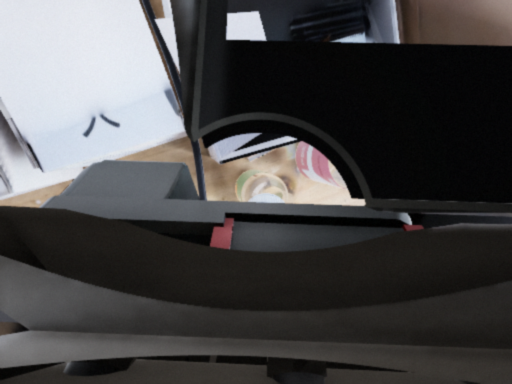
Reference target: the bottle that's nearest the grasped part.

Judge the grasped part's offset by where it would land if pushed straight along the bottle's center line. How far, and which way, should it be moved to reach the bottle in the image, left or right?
22 mm right

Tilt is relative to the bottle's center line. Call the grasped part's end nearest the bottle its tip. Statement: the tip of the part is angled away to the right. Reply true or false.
true

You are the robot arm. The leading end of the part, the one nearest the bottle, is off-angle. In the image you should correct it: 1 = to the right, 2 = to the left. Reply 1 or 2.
2
